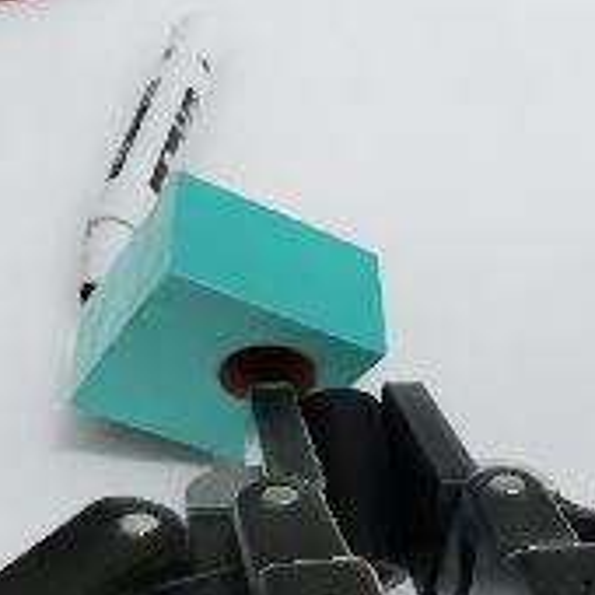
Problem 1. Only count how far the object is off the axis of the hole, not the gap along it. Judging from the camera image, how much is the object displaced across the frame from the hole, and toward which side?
12 mm toward the right

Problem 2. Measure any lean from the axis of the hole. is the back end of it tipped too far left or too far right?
right

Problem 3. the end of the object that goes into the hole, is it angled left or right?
left

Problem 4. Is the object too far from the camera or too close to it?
Too close to the camera, by 5 mm.

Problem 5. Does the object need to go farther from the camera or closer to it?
Farther from the camera, by 5 mm.

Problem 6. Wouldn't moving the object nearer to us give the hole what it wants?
No

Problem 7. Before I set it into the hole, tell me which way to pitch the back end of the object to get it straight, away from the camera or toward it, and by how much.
Toward the camera by 4.7°

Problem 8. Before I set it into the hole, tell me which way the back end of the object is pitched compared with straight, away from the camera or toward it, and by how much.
Away from the camera by 4.7°
